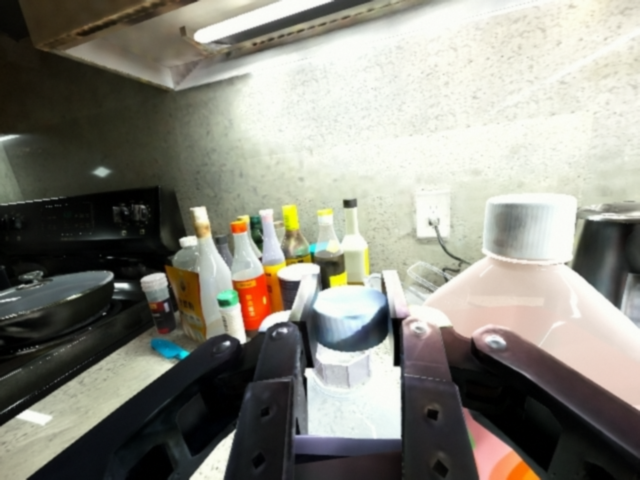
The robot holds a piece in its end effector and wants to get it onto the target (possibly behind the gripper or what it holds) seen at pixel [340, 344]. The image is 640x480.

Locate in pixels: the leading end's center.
(350, 329)
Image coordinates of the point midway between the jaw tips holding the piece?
(349, 290)
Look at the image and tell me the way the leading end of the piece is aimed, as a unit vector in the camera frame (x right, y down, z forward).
[0.09, 0.98, 0.19]
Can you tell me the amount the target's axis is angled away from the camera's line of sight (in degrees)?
54°
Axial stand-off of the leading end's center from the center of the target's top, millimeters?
6.9 mm
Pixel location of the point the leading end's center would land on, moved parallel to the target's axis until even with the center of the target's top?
(351, 343)
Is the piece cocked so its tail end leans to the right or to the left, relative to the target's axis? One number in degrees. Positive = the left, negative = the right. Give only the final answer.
-1
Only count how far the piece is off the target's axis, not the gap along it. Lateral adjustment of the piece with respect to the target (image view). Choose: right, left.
Left
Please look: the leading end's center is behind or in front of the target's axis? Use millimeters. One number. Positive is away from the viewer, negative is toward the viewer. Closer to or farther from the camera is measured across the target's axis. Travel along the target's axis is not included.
0.3
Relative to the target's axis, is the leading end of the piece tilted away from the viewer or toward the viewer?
toward
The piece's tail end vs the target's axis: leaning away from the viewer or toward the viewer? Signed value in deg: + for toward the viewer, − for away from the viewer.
-3
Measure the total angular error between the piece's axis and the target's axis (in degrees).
3°
